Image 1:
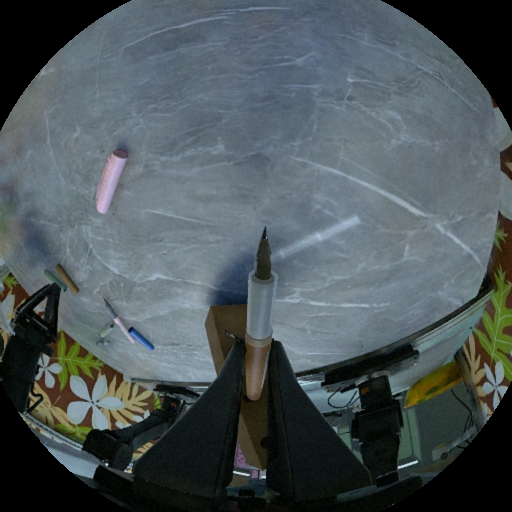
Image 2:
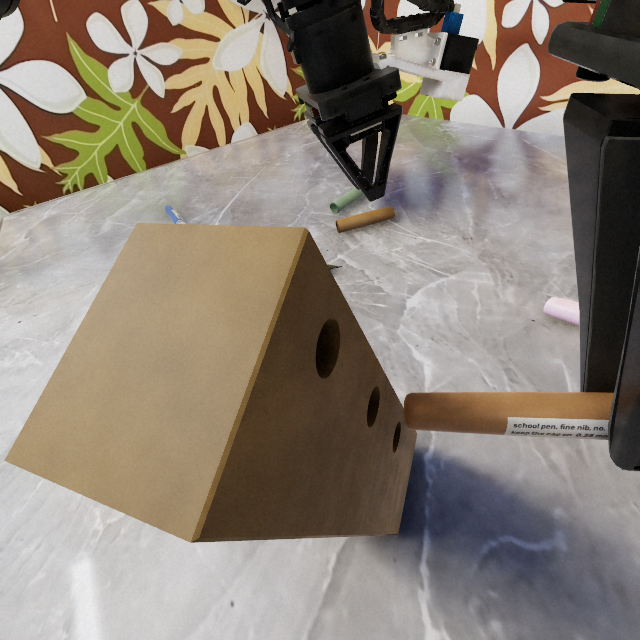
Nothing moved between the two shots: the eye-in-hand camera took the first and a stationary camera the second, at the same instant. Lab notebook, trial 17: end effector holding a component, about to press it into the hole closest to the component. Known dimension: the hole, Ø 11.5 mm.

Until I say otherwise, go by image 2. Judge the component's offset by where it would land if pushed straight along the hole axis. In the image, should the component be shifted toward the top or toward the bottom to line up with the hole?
Toward the bottom
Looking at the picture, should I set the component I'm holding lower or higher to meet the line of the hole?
lower
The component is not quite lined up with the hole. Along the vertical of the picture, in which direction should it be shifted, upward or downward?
Downward
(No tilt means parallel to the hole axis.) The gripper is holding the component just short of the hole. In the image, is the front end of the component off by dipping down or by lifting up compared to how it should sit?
down
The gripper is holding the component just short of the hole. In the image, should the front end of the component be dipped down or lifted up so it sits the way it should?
up
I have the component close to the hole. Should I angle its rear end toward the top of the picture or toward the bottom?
Bottom
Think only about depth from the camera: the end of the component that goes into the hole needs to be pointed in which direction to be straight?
Away from the camera
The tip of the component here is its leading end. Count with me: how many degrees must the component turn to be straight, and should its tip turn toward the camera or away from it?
18 degrees, away from the camera.
